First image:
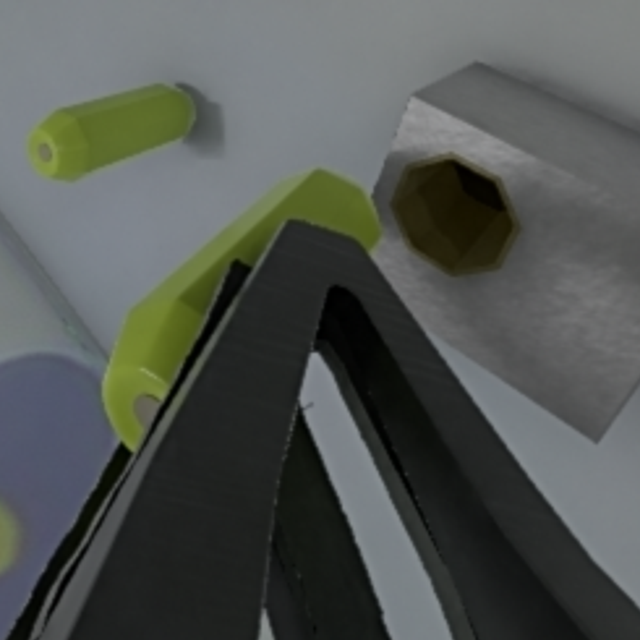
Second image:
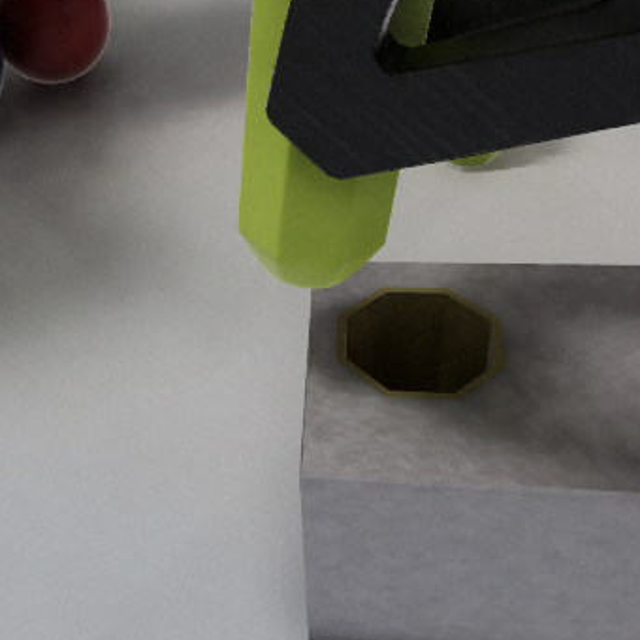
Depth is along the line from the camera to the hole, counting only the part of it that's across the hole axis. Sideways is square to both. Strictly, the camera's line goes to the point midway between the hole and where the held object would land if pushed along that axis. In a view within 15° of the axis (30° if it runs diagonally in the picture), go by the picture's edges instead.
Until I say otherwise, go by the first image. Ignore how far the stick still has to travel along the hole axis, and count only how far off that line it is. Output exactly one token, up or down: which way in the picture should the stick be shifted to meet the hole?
down
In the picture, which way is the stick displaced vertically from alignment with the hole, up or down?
Up
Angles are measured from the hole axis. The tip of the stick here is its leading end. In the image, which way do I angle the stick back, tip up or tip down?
Tip down
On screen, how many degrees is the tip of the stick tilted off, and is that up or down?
8°, up
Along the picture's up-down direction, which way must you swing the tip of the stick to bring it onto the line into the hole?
Downward
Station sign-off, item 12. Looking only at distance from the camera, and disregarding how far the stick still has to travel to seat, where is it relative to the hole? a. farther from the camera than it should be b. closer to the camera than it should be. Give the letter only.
a
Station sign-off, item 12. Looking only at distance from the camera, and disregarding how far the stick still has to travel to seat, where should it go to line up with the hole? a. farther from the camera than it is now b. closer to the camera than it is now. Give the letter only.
b
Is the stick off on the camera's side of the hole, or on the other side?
the other side
